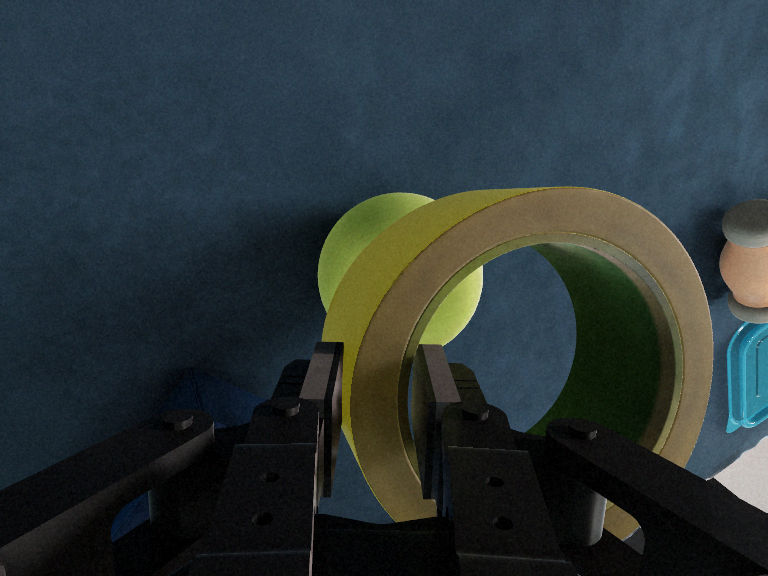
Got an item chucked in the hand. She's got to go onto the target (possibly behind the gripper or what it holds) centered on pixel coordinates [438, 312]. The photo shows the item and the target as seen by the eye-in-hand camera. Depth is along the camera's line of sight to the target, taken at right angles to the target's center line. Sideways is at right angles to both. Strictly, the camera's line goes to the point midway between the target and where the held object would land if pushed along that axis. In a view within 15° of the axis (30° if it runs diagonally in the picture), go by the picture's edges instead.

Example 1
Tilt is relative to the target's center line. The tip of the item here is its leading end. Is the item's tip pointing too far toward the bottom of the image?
Yes
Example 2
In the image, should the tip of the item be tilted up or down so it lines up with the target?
up
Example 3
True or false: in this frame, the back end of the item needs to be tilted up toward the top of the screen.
False
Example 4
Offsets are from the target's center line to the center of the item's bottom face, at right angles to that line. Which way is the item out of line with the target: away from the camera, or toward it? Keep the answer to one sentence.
It is out of line away from the camera.
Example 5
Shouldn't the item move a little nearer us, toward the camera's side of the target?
Yes
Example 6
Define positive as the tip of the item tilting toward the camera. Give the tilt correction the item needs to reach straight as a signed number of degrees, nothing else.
20
